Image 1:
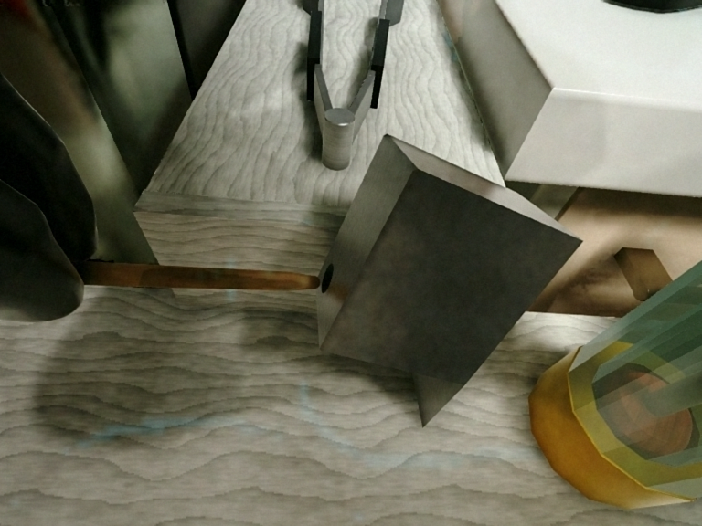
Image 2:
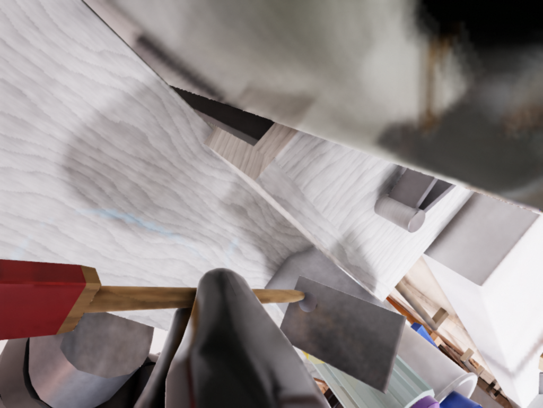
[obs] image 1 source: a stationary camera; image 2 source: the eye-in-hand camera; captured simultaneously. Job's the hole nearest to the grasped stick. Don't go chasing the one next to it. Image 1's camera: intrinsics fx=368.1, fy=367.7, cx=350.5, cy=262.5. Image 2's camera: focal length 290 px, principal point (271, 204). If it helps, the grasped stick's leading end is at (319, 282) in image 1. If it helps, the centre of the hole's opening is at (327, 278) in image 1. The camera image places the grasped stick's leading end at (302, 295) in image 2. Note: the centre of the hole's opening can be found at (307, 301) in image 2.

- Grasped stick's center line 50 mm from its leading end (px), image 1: (95, 273)
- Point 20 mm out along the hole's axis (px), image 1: (250, 254)
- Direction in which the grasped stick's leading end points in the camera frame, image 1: [0.92, 0.06, 0.39]
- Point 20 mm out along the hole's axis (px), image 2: (294, 296)
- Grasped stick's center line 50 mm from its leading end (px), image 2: (222, 296)
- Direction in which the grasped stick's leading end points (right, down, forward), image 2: [0.55, 0.24, 0.80]
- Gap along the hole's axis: 0.08 cm
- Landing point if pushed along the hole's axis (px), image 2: (302, 295)
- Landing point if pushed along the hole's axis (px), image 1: (322, 283)

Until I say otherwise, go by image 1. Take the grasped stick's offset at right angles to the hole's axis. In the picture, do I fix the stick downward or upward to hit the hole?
Fix it upward in the picture.

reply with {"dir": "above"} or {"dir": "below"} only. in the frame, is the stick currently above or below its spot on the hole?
{"dir": "below"}

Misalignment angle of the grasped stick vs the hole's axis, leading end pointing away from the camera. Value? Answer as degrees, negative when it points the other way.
5.1

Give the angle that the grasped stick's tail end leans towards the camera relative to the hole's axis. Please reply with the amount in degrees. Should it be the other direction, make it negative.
5.1

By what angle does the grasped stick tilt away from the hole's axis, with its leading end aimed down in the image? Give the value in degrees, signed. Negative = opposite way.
-13.5

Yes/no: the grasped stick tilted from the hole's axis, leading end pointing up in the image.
Yes

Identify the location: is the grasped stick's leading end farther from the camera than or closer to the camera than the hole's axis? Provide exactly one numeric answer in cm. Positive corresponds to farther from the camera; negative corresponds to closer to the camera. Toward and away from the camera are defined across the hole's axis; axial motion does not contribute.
0.28

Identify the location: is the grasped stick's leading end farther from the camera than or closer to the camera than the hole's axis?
Farther
